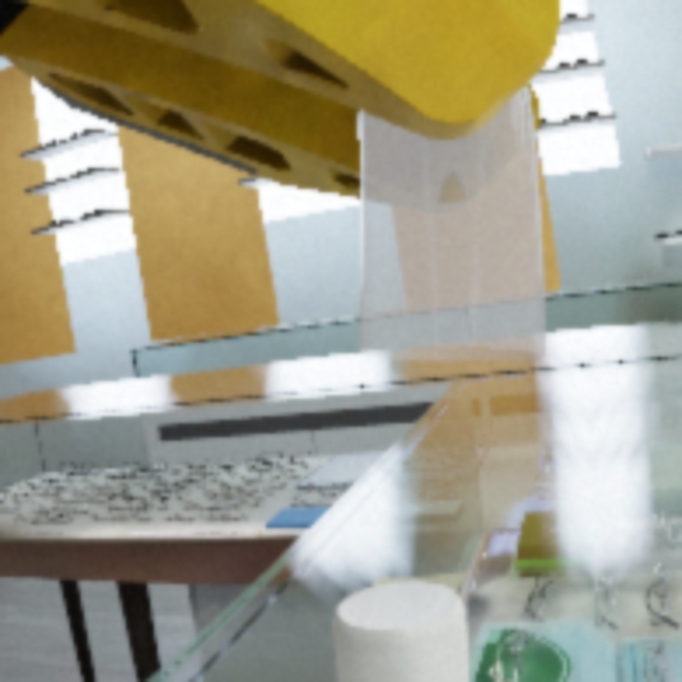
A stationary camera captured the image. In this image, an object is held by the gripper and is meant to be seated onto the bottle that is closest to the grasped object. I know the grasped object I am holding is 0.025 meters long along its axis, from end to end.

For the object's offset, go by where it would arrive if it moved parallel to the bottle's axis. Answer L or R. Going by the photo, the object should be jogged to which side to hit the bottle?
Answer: L
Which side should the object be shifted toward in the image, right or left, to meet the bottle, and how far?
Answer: Left, 7.1 mm
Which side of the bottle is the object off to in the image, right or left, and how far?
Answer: Right, 7.1 mm
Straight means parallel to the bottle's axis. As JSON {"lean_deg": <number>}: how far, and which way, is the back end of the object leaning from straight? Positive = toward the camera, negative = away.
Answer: {"lean_deg": -10}
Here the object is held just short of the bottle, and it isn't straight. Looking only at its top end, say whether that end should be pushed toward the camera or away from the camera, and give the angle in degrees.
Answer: Toward the camera, 10°
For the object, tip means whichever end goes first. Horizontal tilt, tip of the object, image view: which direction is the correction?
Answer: Right
